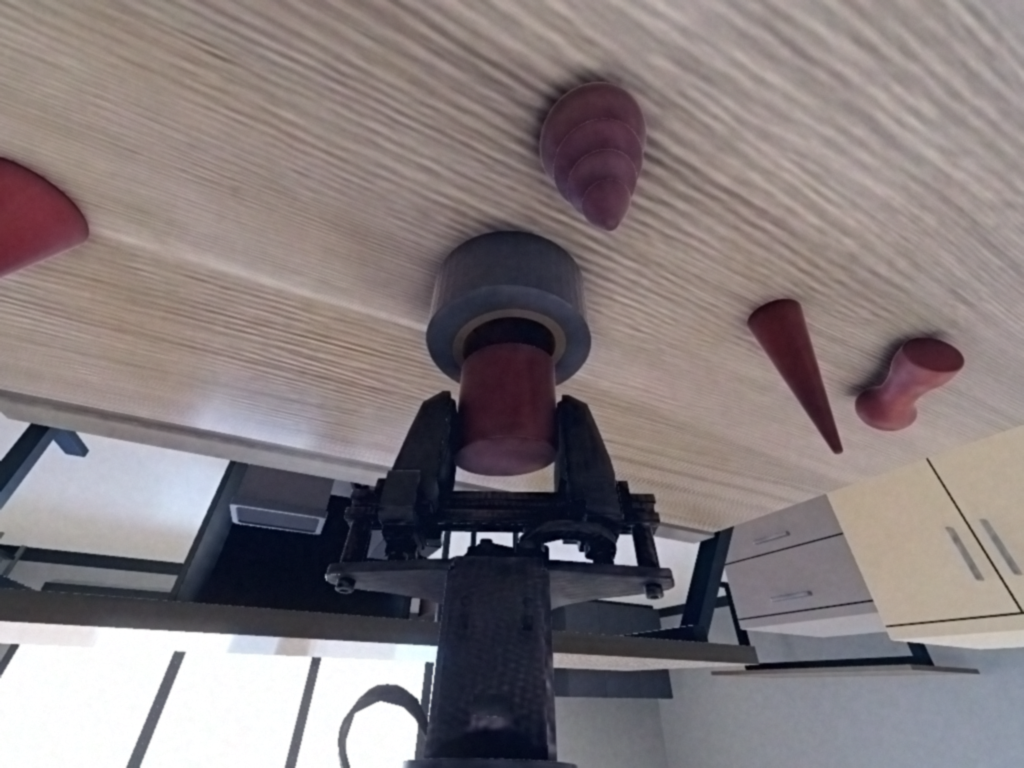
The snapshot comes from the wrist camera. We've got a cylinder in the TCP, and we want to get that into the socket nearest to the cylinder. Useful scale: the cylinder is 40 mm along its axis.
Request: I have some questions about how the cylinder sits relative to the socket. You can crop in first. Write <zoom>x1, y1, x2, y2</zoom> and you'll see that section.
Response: <zoom>370, 220, 620, 470</zoom>
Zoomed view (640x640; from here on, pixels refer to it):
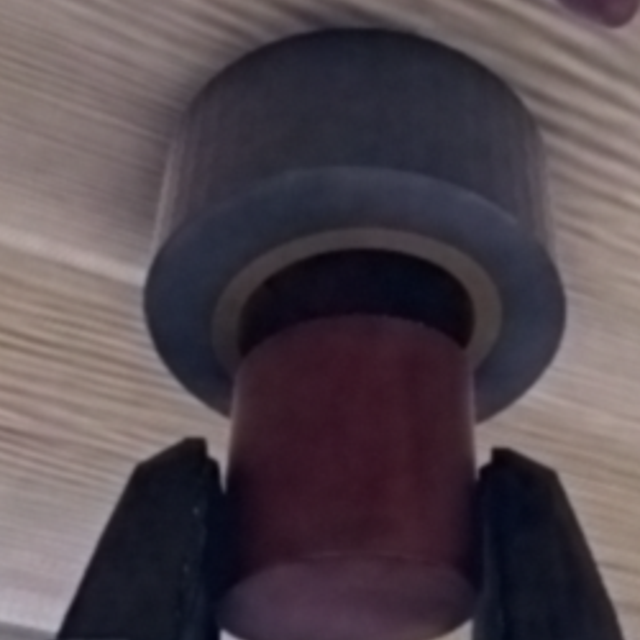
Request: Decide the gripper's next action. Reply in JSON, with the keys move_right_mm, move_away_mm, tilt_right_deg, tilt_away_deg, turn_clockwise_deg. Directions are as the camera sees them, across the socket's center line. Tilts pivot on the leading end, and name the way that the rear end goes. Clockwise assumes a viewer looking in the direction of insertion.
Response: {"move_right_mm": 0.2, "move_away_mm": -3.6, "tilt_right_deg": 0, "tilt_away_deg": -4, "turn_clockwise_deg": 0}
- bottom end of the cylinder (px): (351, 384)
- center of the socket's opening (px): (354, 332)
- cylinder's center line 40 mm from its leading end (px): (345, 611)
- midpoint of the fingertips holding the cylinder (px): (349, 492)
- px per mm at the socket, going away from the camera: 3.9
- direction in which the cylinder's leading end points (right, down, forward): [0.02, -0.85, 0.53]
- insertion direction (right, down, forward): [0.02, -0.81, 0.59]
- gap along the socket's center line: 0.0082 m
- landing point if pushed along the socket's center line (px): (353, 346)
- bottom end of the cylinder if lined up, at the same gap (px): (353, 370)
